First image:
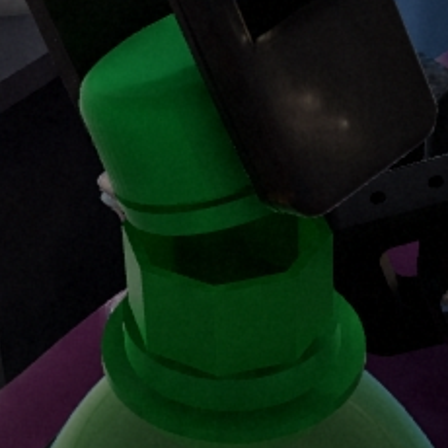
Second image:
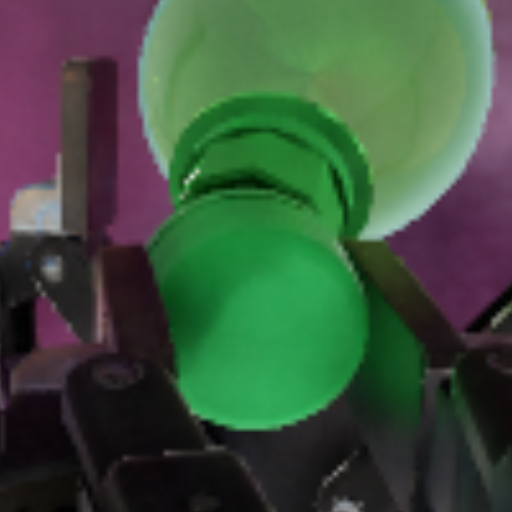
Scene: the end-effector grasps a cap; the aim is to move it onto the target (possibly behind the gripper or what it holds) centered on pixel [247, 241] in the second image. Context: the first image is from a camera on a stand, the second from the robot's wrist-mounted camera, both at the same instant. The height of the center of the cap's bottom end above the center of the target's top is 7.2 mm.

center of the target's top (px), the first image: [225, 227]
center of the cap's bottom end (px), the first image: [242, 166]
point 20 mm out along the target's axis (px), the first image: [218, 85]
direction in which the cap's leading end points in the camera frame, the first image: [0.41, 0.86, 0.31]
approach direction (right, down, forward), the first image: [0.14, 0.83, 0.54]
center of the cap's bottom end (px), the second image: [239, 285]
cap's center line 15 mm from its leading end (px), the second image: [258, 332]
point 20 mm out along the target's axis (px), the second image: [219, 313]
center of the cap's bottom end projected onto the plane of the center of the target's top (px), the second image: [248, 260]
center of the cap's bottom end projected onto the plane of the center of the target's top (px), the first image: [244, 215]
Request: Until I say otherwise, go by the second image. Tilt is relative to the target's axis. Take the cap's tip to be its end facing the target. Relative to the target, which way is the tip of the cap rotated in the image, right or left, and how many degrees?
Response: Left, 17 degrees
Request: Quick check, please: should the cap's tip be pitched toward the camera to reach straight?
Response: Yes
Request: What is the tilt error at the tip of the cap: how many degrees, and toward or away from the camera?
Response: 13° away from the camera
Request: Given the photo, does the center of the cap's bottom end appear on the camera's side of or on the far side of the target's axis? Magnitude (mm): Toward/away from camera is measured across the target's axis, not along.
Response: far side, 3.0 mm
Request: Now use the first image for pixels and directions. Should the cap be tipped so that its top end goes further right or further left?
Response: right
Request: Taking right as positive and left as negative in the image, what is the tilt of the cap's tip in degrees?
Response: 18°
